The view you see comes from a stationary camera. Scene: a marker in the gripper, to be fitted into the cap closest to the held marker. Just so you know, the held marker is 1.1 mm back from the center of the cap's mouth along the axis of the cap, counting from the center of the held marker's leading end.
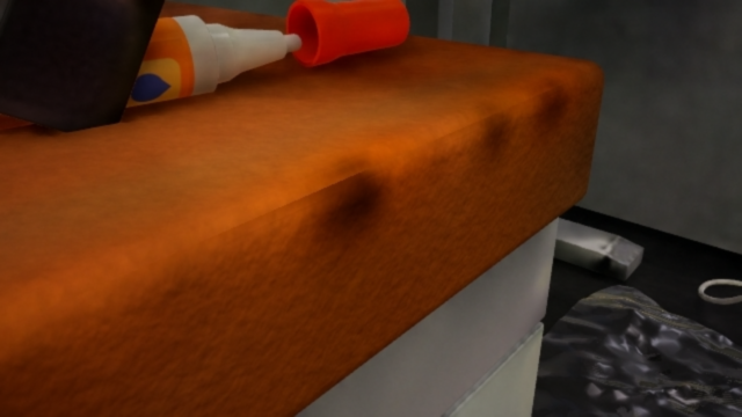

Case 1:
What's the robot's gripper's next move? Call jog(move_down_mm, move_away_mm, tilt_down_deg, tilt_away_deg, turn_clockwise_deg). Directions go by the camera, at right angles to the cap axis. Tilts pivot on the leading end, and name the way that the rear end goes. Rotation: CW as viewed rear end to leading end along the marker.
jog(-1.5, -0.4, 0, 1, 0)
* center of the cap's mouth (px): (302, 34)
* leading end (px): (299, 41)
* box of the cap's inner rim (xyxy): [288, 4, 318, 62]
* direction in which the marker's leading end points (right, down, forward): [0.78, -0.27, 0.56]
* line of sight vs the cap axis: 59 degrees
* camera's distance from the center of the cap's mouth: 14.7 cm
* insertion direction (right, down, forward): [0.79, -0.27, 0.55]
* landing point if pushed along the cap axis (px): (303, 41)
